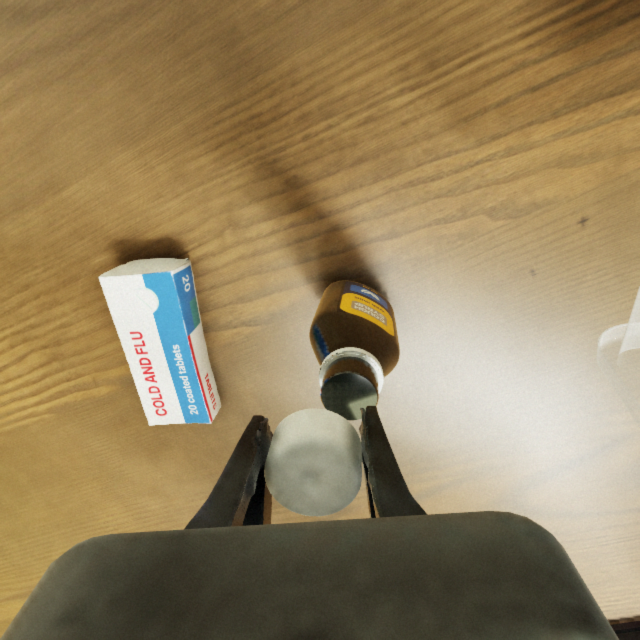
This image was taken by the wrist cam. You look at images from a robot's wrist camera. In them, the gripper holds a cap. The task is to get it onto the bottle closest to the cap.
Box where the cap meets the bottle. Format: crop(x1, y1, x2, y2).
crop(210, 300, 430, 520)
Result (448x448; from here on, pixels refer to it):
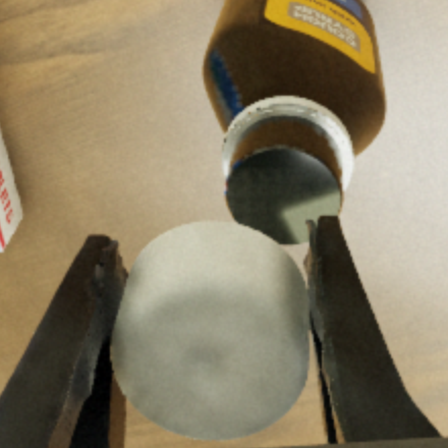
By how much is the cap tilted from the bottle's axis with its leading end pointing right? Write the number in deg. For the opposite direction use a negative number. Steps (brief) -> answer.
Leading end at [216, 300]
10 mm back along its center line: [211, 340]
If it were straight, that would be at [207, 345]
The difference has a component of 3.0 px right
At about 6.48 px/mm, that's 3.0 / 6.48 = 0.5 mm
Its back end leans asin(0.5 / 10) = 3° that way, so its leading end points left
So: -3
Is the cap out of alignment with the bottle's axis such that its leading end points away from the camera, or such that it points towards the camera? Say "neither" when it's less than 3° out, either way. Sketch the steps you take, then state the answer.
If it were straight, the cap would be seen about 42° from end-on
It's seen about 36° from end-on
Its back end leans 42 - 36 = 6° towards the camera, so its leading end points away from the camera
So: Away
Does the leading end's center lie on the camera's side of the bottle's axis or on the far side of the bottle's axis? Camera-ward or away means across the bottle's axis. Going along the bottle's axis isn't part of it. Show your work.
Leading end at [216, 300], bottle at [283, 198]
Gap along the axis ≈ 37.6 mm
Pushed straight on, it lands at [240, 177]
Its miss has a component of 14.0 px towards the camera
Scale that way ≈ 4.04 px/mm
Offset = 14.0 / 4.04 = 3.5 mm
So: Camera's side
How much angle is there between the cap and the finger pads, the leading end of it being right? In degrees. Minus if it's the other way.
2
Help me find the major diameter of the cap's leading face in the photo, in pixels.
183
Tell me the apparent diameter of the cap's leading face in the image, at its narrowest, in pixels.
154
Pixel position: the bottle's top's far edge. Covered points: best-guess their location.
[275, 247]
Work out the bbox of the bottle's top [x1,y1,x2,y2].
[223, 146, 343, 247]
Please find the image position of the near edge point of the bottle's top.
[291, 146]
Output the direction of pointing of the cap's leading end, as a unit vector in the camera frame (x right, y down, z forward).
[0.07, -0.31, 0.95]
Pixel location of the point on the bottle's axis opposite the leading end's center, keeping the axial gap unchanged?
[270, 326]
